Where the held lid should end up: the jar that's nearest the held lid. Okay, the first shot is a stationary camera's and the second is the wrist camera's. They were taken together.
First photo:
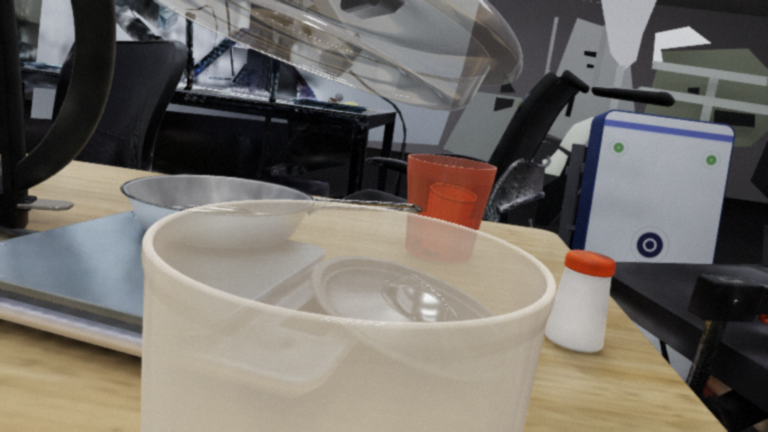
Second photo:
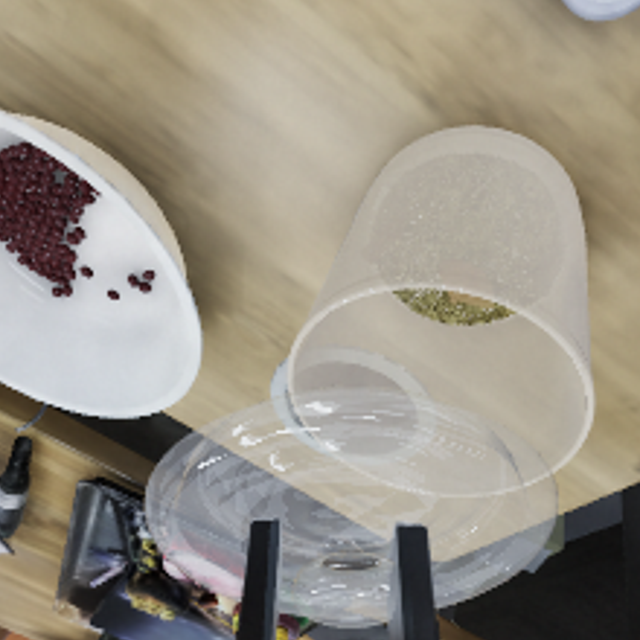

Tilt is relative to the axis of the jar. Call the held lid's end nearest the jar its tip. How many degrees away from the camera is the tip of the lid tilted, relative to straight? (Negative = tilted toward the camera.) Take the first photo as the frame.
-5.0°

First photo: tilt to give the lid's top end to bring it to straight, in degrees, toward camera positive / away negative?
+5.0°

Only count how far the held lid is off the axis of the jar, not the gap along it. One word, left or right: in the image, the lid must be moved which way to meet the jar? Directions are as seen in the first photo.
right

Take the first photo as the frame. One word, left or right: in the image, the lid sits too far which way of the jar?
left

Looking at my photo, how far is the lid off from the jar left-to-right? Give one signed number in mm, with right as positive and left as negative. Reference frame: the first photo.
-17.4 mm

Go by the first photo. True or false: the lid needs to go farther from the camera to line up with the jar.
False

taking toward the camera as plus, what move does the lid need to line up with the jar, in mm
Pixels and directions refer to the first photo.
+4.0 mm

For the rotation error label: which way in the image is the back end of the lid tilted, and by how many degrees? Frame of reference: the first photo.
Right, 13.3°

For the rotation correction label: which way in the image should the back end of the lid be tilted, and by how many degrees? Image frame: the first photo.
Left, 13.3°
